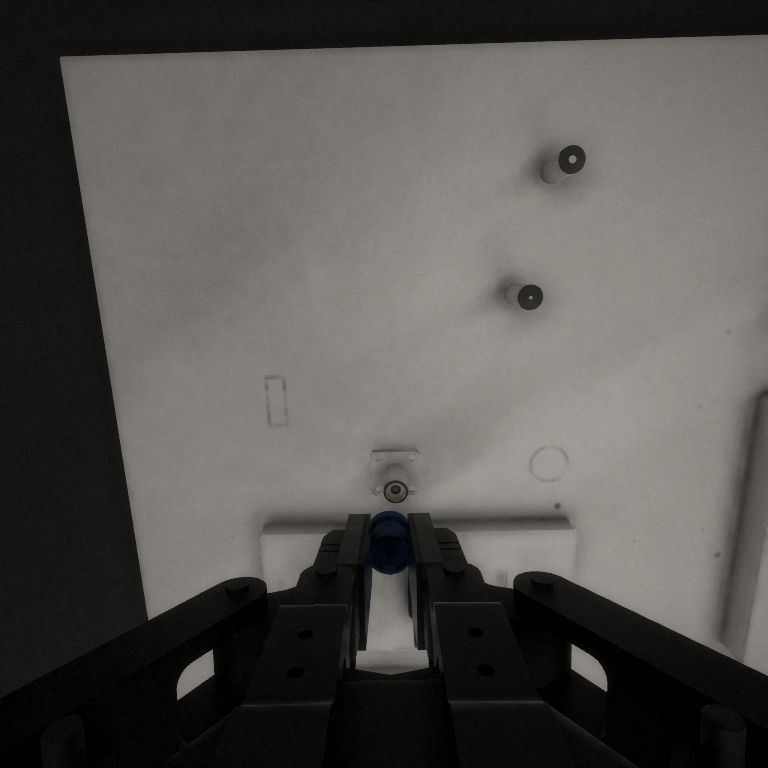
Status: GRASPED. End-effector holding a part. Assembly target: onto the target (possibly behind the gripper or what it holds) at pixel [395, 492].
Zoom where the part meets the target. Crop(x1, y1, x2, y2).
crop(330, 450, 460, 580)
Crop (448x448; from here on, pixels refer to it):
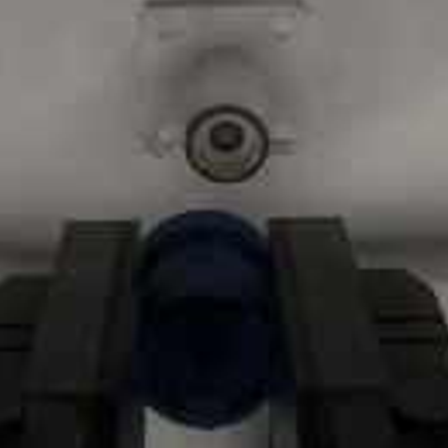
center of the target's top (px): (226, 146)
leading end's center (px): (204, 275)
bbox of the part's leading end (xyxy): [129, 206, 279, 342]
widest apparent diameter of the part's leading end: 150 px
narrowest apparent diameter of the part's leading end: 135 px
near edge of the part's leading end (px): (203, 206)
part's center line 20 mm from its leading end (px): (207, 398)
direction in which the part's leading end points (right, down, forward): [0.00, -0.22, 0.98]
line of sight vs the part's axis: 29°
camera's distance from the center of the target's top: 16.9 cm
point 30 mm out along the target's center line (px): (232, 312)

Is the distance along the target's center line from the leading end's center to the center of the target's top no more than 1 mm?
no
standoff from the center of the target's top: 7.2 mm
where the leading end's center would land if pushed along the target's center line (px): (204, 237)

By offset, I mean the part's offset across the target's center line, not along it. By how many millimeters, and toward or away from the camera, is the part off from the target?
9.8 mm away from the camera.

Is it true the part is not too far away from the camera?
No

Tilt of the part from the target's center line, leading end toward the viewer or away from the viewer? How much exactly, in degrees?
away, 1°

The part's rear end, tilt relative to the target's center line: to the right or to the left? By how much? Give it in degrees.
right, 1°

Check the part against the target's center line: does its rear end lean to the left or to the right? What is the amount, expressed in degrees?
right, 1°
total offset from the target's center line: 10.1 mm
